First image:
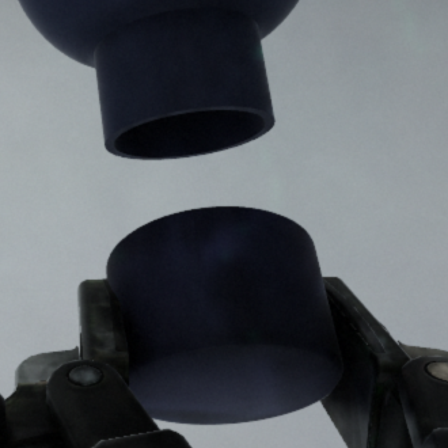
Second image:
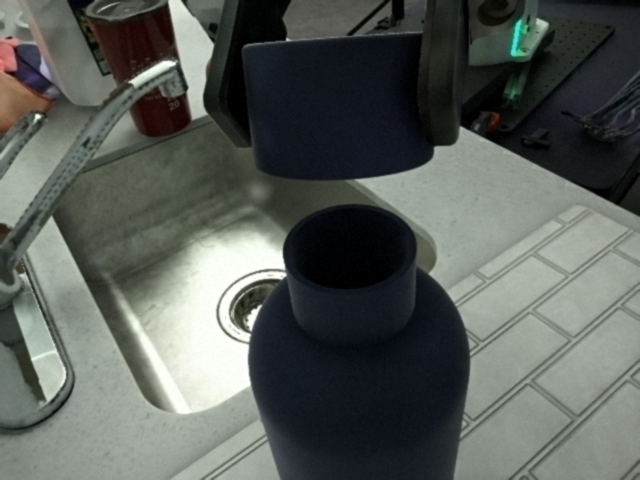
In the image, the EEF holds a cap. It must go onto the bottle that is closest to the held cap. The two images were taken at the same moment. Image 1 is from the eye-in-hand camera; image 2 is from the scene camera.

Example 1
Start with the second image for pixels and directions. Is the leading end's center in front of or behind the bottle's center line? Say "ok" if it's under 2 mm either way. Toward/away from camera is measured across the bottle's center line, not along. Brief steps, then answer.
The second image: leading end at (343, 160), bottle at (348, 245)
The first image: leading end at (208, 260), bottle at (188, 135)
Let g be the gap along the axis, d the offset away from the second image's camera, and s the offset to the right in the second image
s ≈ 0.2 mm
In the second image it looks 20.3 mm out along the axis: 0.74 g + 0.67 d = 20.3
In the first image it looks 26.2 mm out along the axis: 0.96 g - 0.27 d - 0.02 s = 26.2
Solving: g = 27.3 mm, d = 0.1 mm
Final answer: ok
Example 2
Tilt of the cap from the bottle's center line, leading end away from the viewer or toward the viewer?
toward
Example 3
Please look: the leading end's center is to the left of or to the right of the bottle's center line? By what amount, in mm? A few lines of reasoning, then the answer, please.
Leading end at (343, 160), bottle at (348, 245)
Gap along the axis ≈ 27.3 mm
Pushed straight on, it lands at (349, 244)
Its miss has a component of 0.9 px to the right
Scale that way ≈ 3.67 px/mm
Offset = 0.9 / 3.67 = 0.2 mm
Final answer: right, 0.2 mm
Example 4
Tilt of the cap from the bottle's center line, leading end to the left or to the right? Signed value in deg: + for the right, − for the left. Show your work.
Leading end at (343, 160)
20 mm back along its center line: (338, 73)
If it were straight, that would be at (337, 82)
The difference has a component of 2.2 px to the right
At about 4.54 px/mm, that's 2.2 / 4.54 = 0.5 mm
Its tail end leans asin(0.5 / 20) = 1° that way, so its leading end points to the left
Final answer: -1
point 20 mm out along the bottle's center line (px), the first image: (202, 226)
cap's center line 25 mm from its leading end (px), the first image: (225, 376)
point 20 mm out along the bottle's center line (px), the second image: (344, 186)
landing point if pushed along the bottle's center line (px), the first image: (189, 135)
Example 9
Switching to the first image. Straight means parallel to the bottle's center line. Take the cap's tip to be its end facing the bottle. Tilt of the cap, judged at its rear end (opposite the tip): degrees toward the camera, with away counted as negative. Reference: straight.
22°
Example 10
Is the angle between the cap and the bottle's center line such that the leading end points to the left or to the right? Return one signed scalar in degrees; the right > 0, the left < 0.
0
